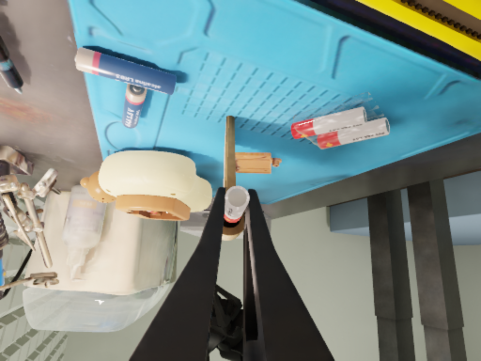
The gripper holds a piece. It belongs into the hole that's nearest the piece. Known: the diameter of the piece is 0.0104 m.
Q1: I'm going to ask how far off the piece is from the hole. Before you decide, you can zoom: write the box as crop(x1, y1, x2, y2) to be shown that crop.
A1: crop(180, 180, 280, 280)
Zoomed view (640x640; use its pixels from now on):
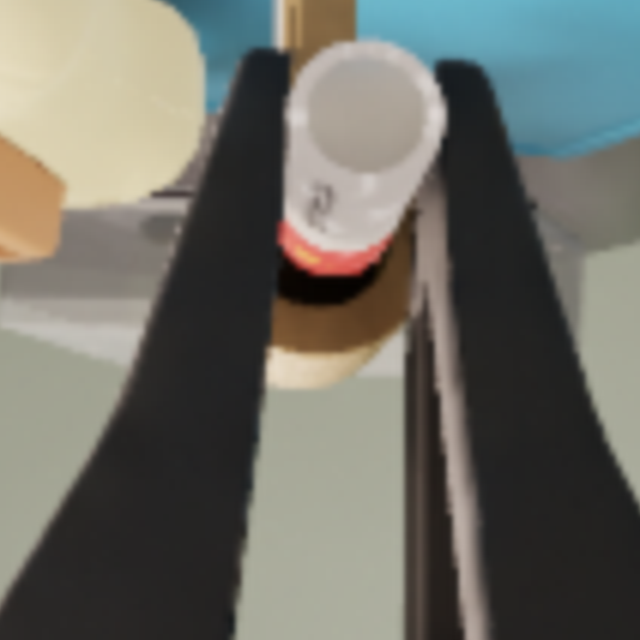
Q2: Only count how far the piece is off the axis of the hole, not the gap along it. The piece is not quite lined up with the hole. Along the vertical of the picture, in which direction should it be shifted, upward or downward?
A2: Downward
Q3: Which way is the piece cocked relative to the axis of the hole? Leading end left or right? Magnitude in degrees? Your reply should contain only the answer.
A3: 0°
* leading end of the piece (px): [333, 219]
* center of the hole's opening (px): [319, 232]
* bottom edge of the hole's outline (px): [318, 307]
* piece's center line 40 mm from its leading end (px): [362, 126]
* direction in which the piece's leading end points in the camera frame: [-0.08, 0.27, 0.96]
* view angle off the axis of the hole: 9°
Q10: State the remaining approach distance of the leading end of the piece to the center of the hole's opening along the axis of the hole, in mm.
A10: Unclear when looking along the axis: probably 0 to 13 mm. A side view would settle it.
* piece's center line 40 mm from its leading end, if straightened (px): [365, 129]
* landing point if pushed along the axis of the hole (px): [333, 220]
